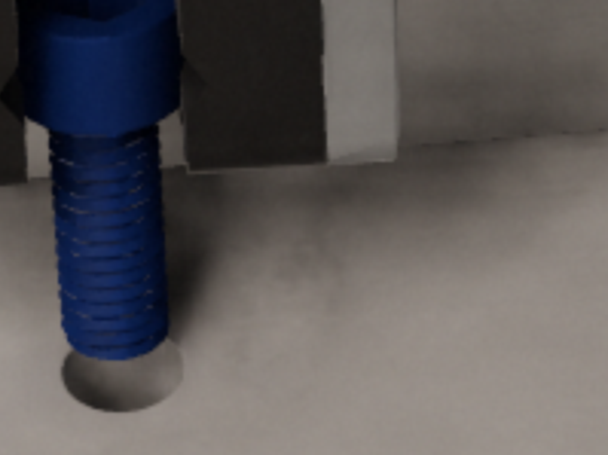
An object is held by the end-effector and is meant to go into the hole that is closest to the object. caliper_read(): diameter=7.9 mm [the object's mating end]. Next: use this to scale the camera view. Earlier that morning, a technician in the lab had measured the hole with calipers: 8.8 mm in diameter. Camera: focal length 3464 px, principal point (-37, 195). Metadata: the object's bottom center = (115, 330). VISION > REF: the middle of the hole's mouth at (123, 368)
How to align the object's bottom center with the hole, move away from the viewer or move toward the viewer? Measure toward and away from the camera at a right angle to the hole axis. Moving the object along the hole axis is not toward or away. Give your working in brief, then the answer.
Bottom at (115, 330), hole at (123, 368)
Gap along the axis ≈ 1.5 mm
Pushed straight in, it lands at (117, 345)
Its miss has a component of 23.3 px away from the viewer
Scale that way ≈ 9.29 px/mm
Offset = 23.3 / 9.29 = 2.5 mm
Answer: Toward
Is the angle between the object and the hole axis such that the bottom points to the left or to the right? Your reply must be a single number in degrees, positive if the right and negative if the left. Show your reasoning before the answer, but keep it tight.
Bottom at (115, 330)
20 mm back along its center line: (101, 93)
If it were straight, that would be at (96, 118)
The difference has a component of 6.7 px to the right
At about 14.31 px/mm, that's 6.7 / 14.31 = 0.5 mm
Its upper end leans asin(0.5 / 20) = 1° that way, so its bottom points to the left
Answer: -1
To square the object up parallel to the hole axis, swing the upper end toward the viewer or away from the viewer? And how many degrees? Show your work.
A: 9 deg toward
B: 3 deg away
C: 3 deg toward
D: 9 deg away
If it were straight, the object would be seen about 48° from end-on
It's seen about 57° from end-on
Its upper end leans 57 - 48 = 9° away from the viewer, so its bottom points toward the viewer
Answer: A
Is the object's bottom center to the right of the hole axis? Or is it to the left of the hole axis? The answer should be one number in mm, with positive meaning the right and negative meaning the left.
-0.3
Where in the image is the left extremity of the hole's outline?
(62, 373)
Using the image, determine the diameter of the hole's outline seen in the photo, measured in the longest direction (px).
121
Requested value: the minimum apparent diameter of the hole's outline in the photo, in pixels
82
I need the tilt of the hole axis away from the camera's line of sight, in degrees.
47
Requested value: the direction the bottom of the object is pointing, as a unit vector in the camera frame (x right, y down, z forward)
[0.07, 0.85, 0.51]
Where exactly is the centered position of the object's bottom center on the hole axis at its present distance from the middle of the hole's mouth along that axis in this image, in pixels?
(121, 353)
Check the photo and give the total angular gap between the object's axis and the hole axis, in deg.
9
